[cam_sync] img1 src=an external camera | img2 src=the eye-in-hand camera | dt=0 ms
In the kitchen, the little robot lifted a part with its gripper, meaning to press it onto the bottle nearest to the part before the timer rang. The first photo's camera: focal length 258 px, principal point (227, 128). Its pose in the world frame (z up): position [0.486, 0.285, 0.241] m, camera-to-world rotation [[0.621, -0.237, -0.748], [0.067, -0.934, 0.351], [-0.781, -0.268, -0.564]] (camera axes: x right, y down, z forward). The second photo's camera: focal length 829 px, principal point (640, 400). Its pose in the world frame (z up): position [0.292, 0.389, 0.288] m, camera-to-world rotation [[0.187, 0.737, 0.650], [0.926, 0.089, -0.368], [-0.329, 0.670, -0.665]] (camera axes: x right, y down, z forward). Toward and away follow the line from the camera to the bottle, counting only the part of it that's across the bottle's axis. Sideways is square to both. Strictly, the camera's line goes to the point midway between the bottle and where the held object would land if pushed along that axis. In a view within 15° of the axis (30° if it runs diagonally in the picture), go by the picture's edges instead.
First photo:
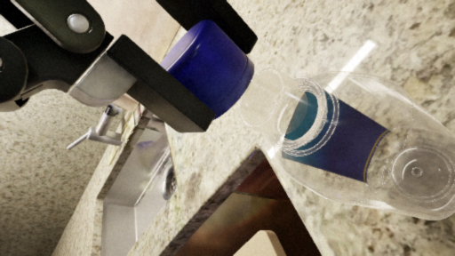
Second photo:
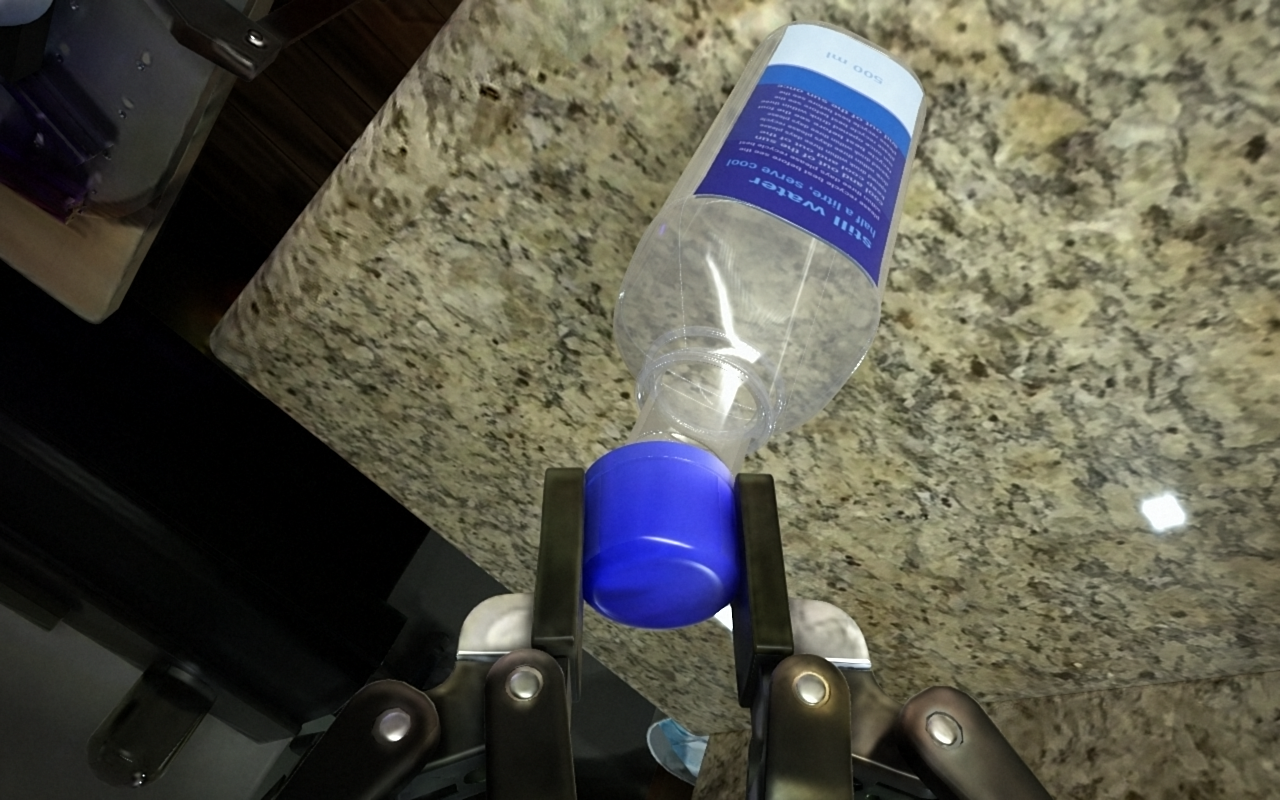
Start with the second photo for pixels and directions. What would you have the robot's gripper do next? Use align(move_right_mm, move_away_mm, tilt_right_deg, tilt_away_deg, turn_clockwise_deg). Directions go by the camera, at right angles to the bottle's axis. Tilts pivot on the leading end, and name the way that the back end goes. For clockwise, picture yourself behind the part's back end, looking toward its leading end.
align(2.1, 6.7, -18, 5, 0)
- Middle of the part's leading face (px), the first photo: (224, 90)
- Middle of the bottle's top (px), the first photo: (260, 98)
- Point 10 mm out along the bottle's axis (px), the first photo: (241, 89)
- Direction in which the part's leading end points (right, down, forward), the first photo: [0.68, 0.56, 0.47]
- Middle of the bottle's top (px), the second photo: (678, 469)
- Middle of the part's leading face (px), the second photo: (657, 491)
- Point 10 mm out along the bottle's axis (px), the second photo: (663, 504)
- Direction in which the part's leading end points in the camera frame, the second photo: [0.01, -0.71, 0.71]
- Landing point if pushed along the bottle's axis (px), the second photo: (676, 446)
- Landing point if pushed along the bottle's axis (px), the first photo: (248, 101)

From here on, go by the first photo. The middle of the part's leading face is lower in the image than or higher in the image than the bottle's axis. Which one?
Lower

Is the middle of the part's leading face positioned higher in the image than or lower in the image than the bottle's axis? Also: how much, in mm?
Lower, 3.3 mm
